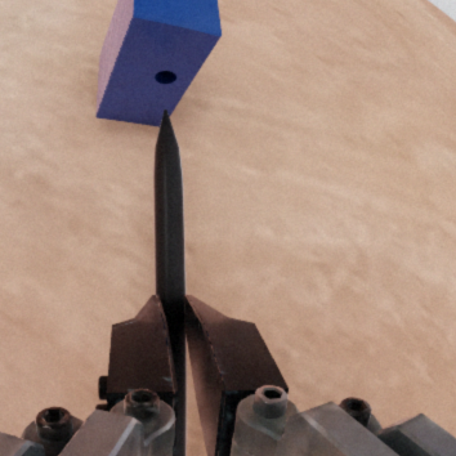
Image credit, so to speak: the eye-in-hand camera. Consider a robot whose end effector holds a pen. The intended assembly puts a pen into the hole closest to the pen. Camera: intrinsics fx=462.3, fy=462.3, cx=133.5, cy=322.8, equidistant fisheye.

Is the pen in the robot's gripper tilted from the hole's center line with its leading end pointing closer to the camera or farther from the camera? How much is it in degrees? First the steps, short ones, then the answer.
Leading end at [165, 110]
50 mm back along its center line: [169, 262]
If it were straight, that would be at [167, 257]
The difference has a component of 5.7 px farther from the camera
At about 0.96 px/mm, that's 5.7 / 0.96 = 5.9 mm
Its rear end leans asin(5.9 / 50) = 7° that way, so its leading end points closer to the camera
Answer: Closer, 7 degrees
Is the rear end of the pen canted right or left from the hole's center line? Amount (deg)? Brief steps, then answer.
Leading end at [165, 110]
50 mm back along its center line: [169, 262]
If it were straight, that would be at [167, 257]
The difference has a component of 2.4 px right
At about 3.46 px/mm, that's 2.4 / 3.46 = 0.7 mm
Its rear end leans asin(0.7 / 50) = 1° that way, so its leading end points left
Answer: Right, 1 degree
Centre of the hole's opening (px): [165, 77]
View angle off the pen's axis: 62 degrees
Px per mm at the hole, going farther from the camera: 1.8
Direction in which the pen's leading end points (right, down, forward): [-0.01, -1.00, 0.03]
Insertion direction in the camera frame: [0.01, -0.99, 0.14]
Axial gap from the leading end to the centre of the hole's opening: 15.2 mm
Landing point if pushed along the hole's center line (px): [164, 74]
